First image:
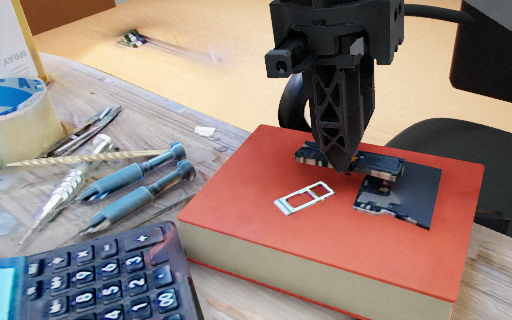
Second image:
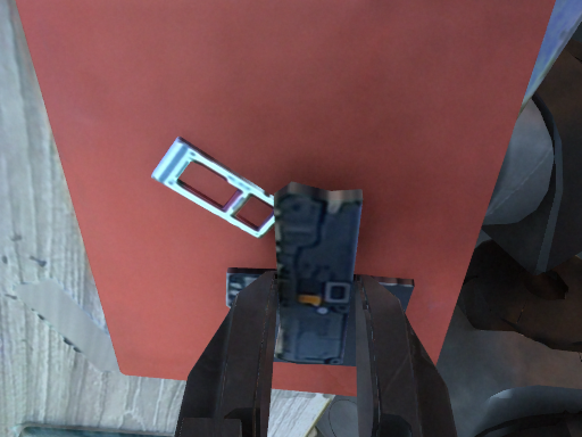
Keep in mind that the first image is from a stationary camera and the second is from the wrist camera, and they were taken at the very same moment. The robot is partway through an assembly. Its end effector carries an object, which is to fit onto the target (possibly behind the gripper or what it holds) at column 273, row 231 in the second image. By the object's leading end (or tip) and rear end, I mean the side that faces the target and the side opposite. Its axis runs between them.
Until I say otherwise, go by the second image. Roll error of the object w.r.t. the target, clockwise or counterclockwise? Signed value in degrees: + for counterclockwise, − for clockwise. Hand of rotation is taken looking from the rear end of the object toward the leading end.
1.1
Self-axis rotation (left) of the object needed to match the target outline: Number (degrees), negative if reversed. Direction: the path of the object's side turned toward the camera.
-1.1
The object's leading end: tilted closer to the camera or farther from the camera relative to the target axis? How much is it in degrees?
0.0°
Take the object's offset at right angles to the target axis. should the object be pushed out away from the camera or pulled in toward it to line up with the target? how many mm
pulled in toward the camera, 3.9 mm
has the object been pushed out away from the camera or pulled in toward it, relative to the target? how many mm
pushed out away from the camera, 3.9 mm
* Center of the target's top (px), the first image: [334, 190]
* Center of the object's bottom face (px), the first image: [348, 162]
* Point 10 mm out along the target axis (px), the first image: [334, 177]
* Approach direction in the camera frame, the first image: [0.08, 0.81, 0.58]
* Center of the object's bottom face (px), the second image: [312, 281]
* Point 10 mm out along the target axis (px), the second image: [269, 255]
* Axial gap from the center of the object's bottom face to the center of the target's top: 14.1 mm
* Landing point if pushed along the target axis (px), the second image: [315, 246]
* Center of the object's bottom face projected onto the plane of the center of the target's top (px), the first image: [347, 180]
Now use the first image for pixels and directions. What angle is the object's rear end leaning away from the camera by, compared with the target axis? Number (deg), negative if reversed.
1.3
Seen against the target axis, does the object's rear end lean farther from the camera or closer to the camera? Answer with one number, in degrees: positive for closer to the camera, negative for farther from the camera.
-1.3
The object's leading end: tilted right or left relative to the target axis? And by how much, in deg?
Left, 0.5°
